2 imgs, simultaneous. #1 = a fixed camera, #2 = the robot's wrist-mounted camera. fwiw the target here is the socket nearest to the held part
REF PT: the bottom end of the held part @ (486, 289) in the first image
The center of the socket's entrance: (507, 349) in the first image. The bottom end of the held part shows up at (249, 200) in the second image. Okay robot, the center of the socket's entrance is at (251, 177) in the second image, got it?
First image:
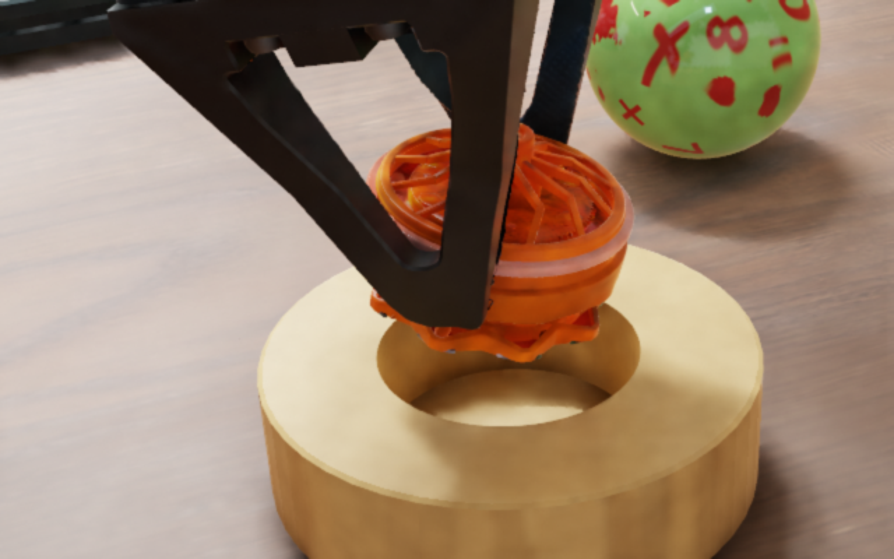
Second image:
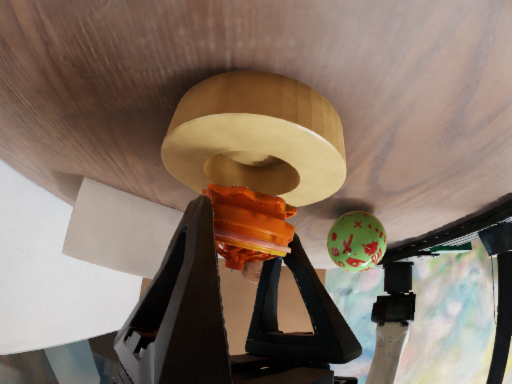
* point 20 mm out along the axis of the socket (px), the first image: (504, 264)
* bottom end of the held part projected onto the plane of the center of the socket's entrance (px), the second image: (252, 174)
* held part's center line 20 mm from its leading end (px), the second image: (240, 238)
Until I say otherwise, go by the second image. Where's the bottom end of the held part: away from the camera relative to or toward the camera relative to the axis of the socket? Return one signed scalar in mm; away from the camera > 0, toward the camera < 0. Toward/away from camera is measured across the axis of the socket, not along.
-3.8
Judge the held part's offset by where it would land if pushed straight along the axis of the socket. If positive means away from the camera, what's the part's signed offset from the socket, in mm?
-3.8 mm
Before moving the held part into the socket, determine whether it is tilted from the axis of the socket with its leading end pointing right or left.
right
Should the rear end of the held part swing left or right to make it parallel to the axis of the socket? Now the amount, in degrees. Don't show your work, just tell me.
6° right
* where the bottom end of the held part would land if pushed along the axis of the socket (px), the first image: (489, 351)
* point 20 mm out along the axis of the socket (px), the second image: (246, 211)
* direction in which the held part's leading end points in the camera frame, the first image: [-0.11, 0.83, 0.54]
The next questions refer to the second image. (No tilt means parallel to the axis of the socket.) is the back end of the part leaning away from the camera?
yes
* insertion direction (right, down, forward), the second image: [0.12, -0.92, 0.39]
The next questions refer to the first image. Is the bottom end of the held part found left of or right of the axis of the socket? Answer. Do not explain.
left
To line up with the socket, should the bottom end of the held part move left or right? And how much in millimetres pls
3.8 mm right
